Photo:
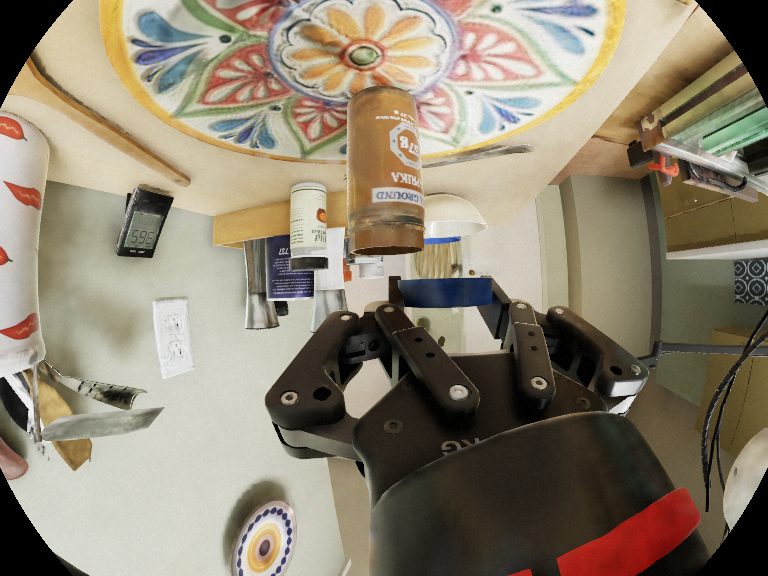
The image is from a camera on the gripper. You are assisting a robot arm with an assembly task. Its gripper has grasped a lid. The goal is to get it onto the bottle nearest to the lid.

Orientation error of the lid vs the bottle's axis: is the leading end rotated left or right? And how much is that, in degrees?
0°

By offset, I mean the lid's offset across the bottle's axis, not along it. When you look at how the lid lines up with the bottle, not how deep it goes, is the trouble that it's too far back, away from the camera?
No

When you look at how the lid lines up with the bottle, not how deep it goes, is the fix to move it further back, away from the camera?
Yes

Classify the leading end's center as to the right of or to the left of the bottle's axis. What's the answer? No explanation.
Right

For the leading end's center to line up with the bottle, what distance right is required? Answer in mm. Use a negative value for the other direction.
-31.7

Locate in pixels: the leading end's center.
(445, 278)

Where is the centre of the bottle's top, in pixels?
(387, 251)

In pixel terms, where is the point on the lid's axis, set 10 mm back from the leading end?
(445, 297)

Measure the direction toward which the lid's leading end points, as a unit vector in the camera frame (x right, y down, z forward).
[-0.03, -1.00, -0.01]

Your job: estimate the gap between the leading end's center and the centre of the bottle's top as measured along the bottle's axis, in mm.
17.6 mm

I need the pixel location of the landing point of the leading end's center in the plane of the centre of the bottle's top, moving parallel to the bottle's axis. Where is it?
(443, 246)
